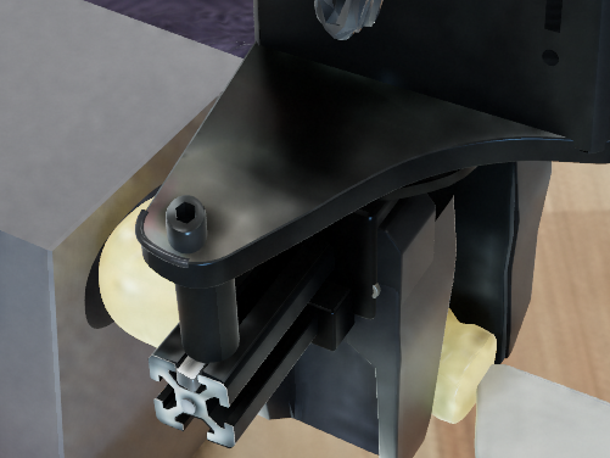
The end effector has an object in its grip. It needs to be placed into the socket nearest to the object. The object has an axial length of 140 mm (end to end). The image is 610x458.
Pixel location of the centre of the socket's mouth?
(136, 253)

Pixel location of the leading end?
(117, 237)

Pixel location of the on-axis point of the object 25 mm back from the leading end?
(265, 301)

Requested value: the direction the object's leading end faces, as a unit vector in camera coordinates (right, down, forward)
[-0.89, -0.35, 0.28]

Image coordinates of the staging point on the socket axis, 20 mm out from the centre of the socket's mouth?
(250, 300)

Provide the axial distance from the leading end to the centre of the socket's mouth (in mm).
1.4

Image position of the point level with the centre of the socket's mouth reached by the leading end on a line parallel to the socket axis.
(109, 234)

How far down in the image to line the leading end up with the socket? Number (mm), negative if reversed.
1.1

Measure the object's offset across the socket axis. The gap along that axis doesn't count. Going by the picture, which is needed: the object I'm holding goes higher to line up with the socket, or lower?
lower

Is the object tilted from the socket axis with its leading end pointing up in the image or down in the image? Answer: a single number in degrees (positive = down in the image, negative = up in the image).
-1

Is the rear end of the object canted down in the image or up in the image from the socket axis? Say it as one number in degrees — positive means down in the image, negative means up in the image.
1

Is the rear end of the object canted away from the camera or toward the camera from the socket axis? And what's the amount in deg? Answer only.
1° away

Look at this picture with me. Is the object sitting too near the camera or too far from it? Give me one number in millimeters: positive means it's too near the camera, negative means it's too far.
+11.3 mm

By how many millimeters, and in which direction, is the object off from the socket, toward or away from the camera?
11.3 mm toward the camera
